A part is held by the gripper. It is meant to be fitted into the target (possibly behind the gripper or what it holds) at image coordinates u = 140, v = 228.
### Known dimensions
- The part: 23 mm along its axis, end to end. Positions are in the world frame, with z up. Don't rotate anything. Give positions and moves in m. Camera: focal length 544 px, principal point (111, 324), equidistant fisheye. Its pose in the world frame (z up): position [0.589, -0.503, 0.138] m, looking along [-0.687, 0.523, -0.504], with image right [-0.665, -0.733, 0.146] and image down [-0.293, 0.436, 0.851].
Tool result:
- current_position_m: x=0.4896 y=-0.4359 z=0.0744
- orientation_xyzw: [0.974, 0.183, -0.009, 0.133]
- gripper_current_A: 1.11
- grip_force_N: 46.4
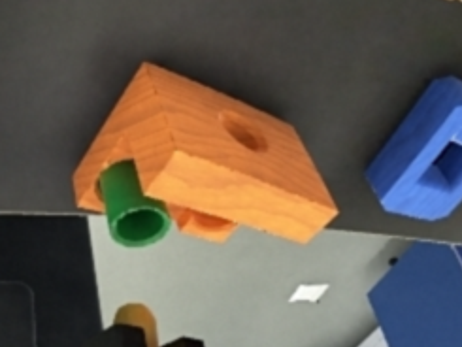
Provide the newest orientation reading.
[0.974, 0.183, -0.009, 0.133]
